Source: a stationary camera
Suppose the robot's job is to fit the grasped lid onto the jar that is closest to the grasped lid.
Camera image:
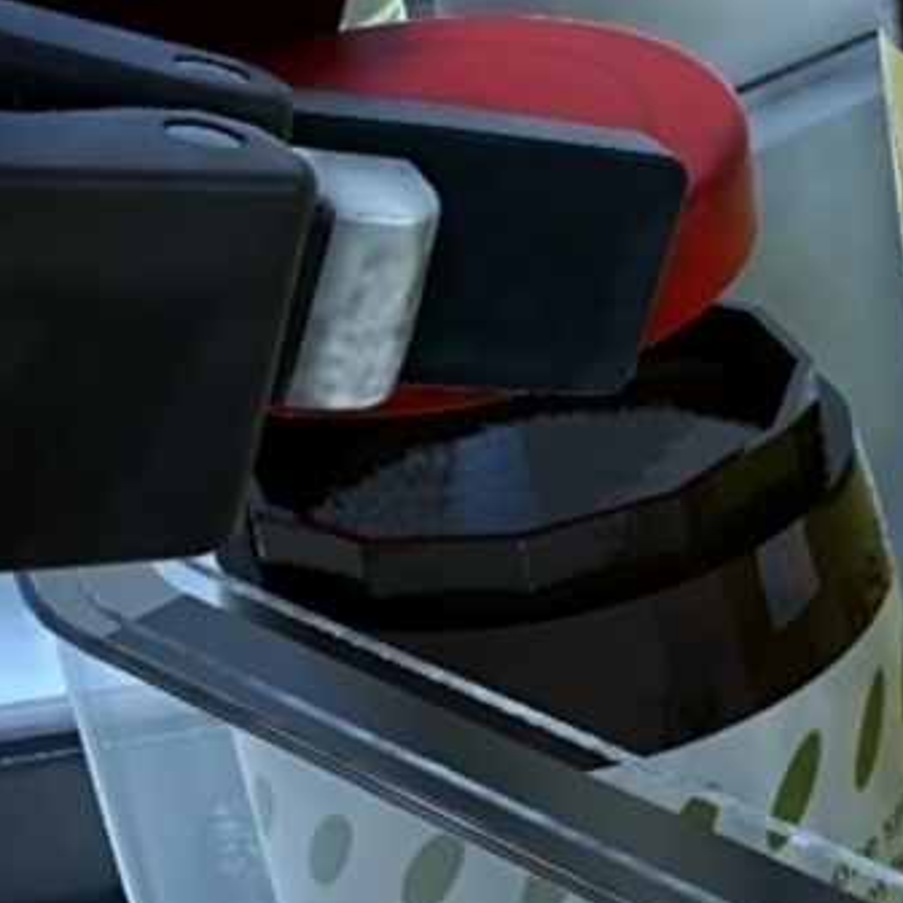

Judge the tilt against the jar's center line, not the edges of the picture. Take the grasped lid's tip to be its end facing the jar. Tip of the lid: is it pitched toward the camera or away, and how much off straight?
Away, 5°
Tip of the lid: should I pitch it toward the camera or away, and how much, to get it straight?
Toward, 5°
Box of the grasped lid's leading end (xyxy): [81, 107, 760, 419]
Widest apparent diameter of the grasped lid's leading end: 684 px
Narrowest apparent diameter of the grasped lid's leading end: 300 px
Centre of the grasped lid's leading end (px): (423, 246)
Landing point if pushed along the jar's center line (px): (454, 405)
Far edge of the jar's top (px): (495, 290)
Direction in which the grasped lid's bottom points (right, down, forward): [0.07, 0.85, 0.52]
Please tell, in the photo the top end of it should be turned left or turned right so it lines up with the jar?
left
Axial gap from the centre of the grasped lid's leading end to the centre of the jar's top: 16.8 mm
